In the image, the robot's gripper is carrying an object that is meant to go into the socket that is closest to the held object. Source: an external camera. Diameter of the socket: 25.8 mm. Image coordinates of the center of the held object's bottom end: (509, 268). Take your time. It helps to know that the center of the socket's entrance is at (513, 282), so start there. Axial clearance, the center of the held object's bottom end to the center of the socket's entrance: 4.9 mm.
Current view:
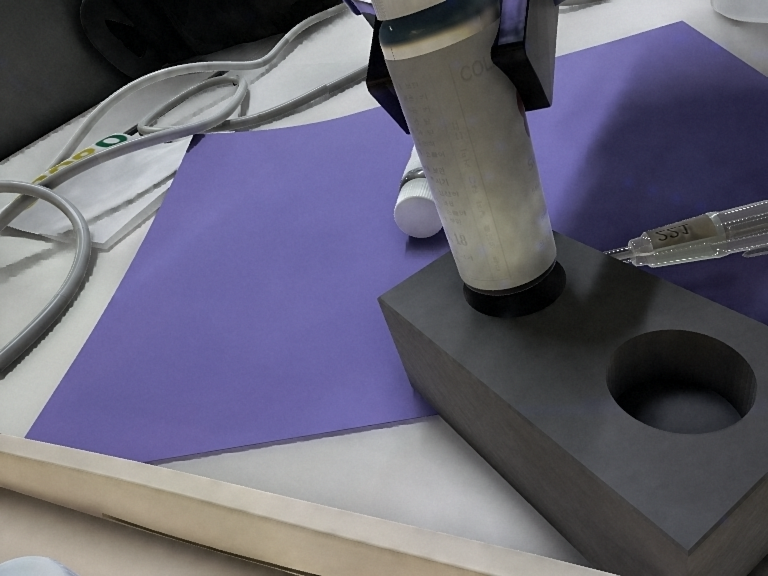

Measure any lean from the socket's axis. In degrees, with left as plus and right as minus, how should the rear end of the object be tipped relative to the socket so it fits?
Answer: -4°

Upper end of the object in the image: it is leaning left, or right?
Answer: left
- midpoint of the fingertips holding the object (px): (457, 101)
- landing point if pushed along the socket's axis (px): (511, 283)
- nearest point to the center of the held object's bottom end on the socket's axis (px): (510, 267)

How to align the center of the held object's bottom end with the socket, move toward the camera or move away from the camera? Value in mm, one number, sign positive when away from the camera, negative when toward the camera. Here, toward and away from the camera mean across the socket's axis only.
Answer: 0.4
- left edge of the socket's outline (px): (463, 291)
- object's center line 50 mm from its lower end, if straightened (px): (472, 71)
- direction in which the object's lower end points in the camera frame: [0.35, 0.77, 0.53]

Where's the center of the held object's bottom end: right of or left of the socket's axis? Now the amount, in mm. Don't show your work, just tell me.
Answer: left, 0.4 mm

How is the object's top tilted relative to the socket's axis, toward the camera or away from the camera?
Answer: away

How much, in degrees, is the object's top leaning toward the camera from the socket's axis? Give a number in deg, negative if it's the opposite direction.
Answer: -4
